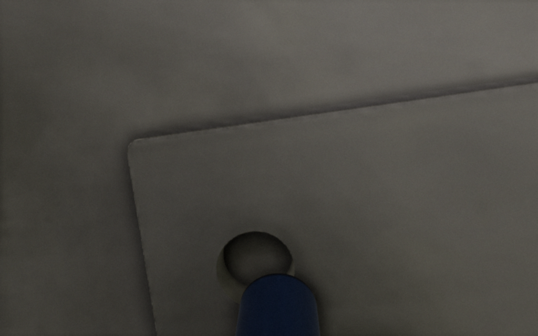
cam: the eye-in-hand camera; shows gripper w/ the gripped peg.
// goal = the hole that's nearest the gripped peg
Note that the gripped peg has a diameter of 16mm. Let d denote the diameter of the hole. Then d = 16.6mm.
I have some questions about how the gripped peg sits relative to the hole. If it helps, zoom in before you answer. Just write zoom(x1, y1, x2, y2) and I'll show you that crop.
zoom(160, 136, 360, 336)
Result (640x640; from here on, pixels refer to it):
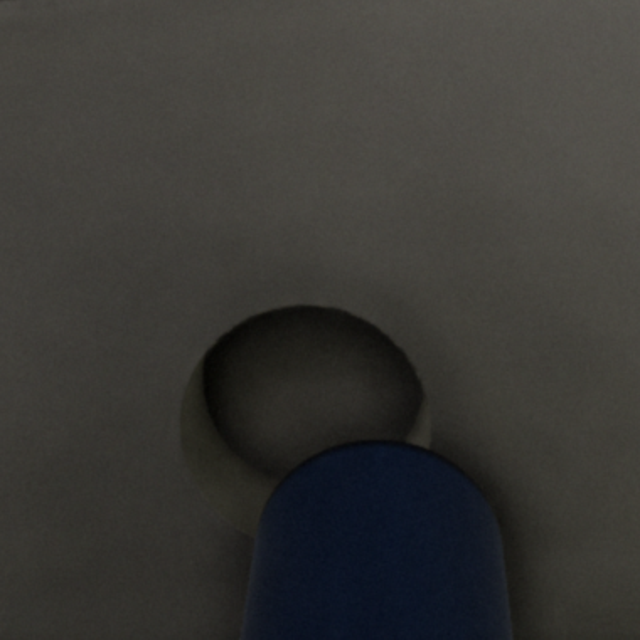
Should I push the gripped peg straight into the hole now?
No. Swing the gripped peg's back end 11.1° closer to the camera, pivoting on its leading end. Move the gripped peg 5.4 mm left and 6.1 mm closer to the camera. Then guide it straight in.
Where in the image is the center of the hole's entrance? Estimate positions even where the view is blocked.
(305, 428)
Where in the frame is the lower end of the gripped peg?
(378, 546)
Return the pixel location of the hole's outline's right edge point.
(429, 437)
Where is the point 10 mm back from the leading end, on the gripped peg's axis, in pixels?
(376, 636)
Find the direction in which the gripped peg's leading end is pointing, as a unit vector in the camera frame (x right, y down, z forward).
[0.03, -0.28, 0.96]
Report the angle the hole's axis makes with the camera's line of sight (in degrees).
16.5°
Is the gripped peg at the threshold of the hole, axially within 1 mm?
No
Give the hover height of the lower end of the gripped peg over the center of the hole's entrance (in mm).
5.0 mm
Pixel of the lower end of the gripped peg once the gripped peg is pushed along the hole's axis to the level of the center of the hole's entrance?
(378, 520)
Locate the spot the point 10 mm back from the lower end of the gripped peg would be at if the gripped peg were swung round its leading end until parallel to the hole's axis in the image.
(378, 606)
